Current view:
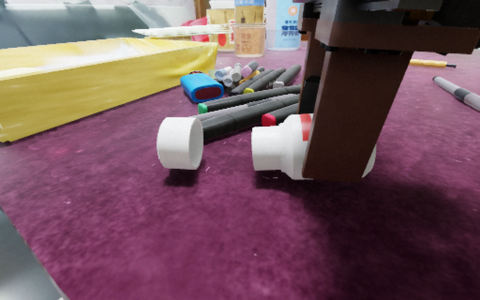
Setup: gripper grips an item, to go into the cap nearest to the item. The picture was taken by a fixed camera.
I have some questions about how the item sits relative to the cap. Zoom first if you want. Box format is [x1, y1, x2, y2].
[130, 100, 290, 260]
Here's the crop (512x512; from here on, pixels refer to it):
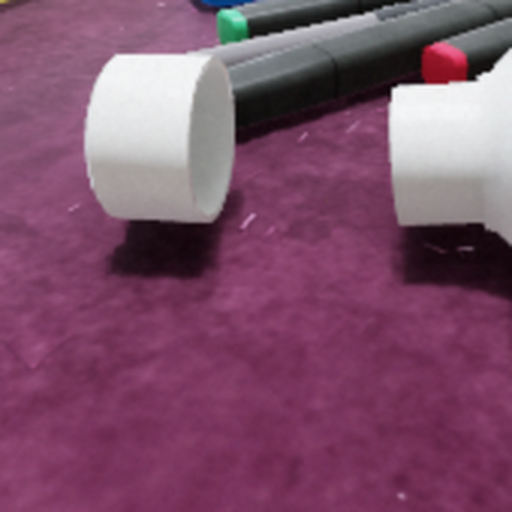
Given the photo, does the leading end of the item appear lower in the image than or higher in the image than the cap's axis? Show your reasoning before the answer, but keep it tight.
Leading end at x=398, y=156, cap at x=213, y=139
Gap along the axis ≈ 33.9 mm
Pushed straight in, it lands at x=214, y=148
Its miss has a component of 8.3 px down in the image
Scale that way ≈ 5.43 px/mm
Offset = 8.3 / 5.43 = 1.5 mm
So: Lower
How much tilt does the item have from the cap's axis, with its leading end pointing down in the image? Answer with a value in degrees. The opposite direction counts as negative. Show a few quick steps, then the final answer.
Leading end at x=398, y=156
10 mm back along its center line: x=454, y=153
If it were straight, that would be at x=454, y=158
The difference has a component of 4.9 px up in the image
At about 5.61 px/mm, that's 4.9 / 5.61 = 0.9 mm
Its tail end leans asin(0.9 / 10) = 5° that way, so its leading end points down in the image
So: 5
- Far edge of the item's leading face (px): x=404, y=155
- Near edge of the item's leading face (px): x=390, y=156
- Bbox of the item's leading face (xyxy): [390, 87, 404, 224]
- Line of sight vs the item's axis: 84 deg
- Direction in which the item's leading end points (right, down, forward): [-0.99, 0.04, 0.15]
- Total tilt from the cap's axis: 6 deg
